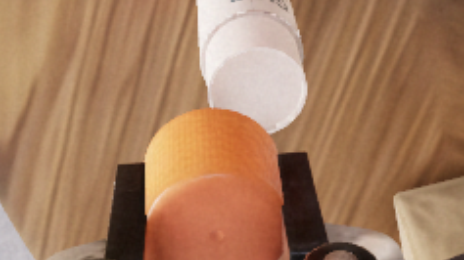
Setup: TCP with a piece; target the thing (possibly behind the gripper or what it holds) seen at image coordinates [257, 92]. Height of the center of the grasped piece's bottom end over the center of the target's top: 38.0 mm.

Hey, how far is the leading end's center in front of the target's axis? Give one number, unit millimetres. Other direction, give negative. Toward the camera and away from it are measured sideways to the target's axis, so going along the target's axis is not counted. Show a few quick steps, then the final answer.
Leading end at [211, 167], target at [257, 92]
Gap along the axis ≈ 38.0 mm
Pushed straight on, it lands at [206, 86]
Its miss has a component of 12.2 px toward the viewer
Scale that way ≈ 3.72 px/mm
Offset = 12.2 / 3.72 = 3.3 mm
Answer: 3.3
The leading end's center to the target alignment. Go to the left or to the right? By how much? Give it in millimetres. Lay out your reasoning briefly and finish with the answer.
Leading end at [211, 167], target at [257, 92]
Gap along the axis ≈ 38.0 mm
Pushed straight on, it lands at [206, 86]
Its miss has a component of 49.7 px to the left
Scale that way ≈ 4.15 px/mm
Offset = 49.7 / 4.15 = 12.0 mm
Answer: right, 12.0 mm
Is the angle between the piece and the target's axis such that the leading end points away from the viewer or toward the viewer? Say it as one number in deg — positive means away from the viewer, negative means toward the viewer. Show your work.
Leading end at [211, 167]
20 mm back along its center line: [215, 222]
If it were straight, that would be at [215, 221]
The difference has a component of 0.9 px away from the viewer
At about 4.41 px/mm, that's 0.9 / 4.41 = 0.2 mm
Its back end leans asin(0.2 / 20) = 1° that way, so its leading end points toward the viewer
Answer: -1
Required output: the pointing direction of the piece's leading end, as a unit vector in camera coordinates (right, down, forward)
[-0.01, -0.52, 0.85]
